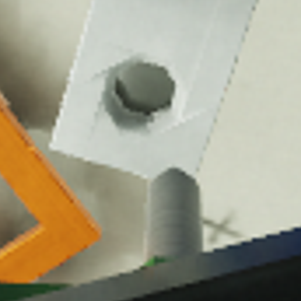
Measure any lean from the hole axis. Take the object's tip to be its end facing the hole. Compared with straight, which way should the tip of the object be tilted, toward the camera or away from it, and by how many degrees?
Away from the camera, 5°
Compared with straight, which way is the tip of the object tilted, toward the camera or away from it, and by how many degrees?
Toward the camera, 5°
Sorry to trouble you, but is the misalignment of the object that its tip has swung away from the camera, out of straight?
No
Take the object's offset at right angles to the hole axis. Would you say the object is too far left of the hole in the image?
No
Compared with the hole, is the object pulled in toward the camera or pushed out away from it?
Pushed out
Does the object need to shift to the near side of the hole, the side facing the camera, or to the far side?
near
